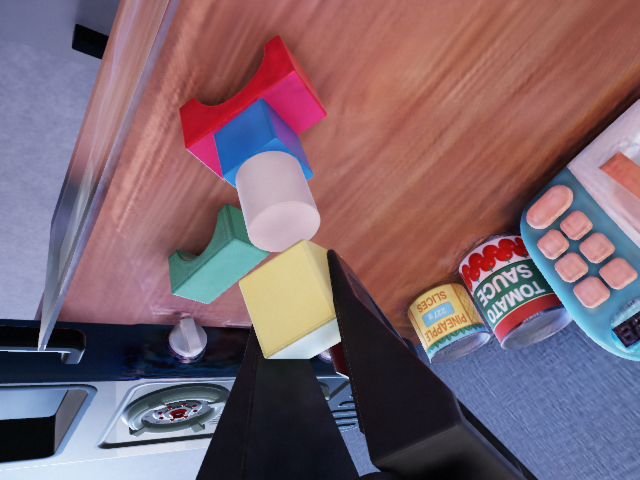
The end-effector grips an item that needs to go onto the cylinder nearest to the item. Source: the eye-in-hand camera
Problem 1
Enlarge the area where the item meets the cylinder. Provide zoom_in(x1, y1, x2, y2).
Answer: zoom_in(140, 150, 390, 400)
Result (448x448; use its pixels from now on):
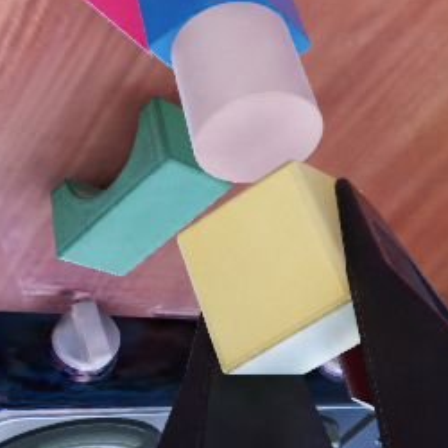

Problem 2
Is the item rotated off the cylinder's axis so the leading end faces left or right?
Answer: left

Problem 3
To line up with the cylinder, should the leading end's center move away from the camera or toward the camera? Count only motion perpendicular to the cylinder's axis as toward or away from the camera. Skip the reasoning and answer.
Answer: away

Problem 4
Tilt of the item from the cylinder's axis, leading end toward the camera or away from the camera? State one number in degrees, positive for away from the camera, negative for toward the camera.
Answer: -11

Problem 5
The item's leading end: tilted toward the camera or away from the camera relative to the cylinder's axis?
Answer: toward
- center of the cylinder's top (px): (260, 141)
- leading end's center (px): (273, 210)
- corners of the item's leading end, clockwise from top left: (171, 235), (292, 154), (363, 188), (257, 255)
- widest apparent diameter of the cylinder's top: 133 px
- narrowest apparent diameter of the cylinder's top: 83 px
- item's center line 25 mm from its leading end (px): (321, 324)
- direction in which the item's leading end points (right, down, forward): [-0.39, -0.82, 0.42]
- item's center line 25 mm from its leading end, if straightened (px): (306, 319)
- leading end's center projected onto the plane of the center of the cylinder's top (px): (250, 137)
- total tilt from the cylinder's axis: 13°
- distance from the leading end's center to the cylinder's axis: 3 mm
